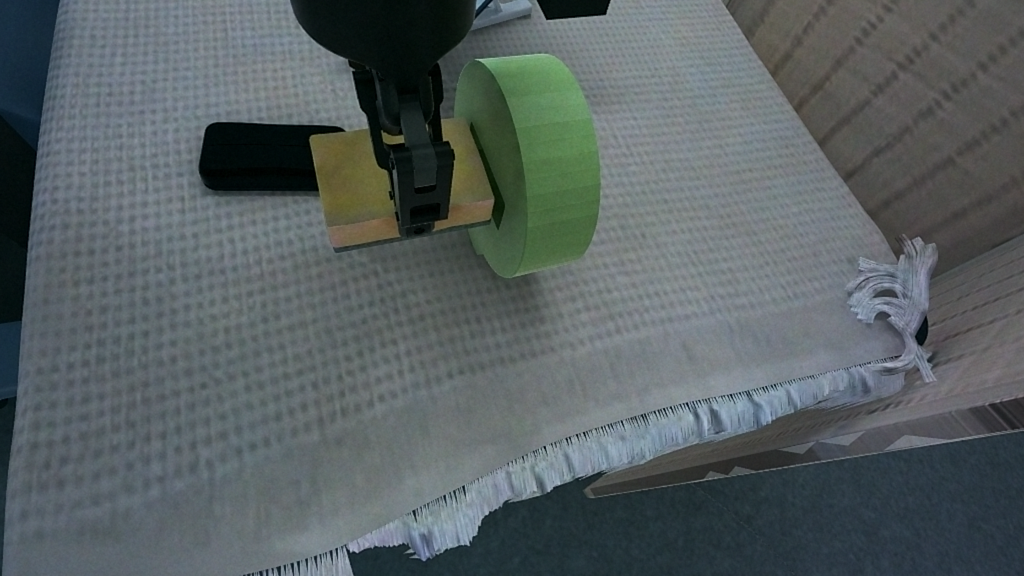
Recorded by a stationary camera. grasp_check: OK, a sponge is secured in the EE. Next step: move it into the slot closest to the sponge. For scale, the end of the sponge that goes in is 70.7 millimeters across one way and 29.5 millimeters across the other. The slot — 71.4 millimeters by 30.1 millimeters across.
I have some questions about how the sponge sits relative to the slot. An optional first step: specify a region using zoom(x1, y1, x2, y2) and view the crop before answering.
zoom(270, 10, 560, 300)
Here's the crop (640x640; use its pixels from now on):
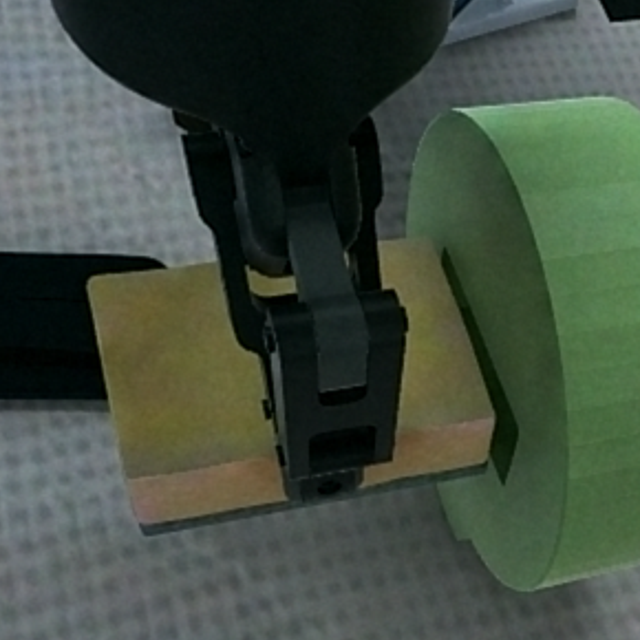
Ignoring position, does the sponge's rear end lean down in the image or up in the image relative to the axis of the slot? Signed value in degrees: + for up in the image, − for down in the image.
0
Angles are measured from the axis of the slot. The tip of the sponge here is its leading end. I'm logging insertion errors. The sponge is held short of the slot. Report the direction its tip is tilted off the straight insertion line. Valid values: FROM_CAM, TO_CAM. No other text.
TO_CAM
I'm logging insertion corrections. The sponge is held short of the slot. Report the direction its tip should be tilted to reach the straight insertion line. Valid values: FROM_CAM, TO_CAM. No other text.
FROM_CAM
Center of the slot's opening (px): (473, 365)
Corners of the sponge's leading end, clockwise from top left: (433, 231), (500, 416), (488, 474), (427, 299)
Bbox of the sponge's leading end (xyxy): [427, 231, 500, 474]
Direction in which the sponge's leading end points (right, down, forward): [0.94, -0.21, 0.26]
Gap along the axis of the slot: 3 mm
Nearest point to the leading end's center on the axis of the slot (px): (463, 367)
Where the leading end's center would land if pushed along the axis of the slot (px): (471, 351)
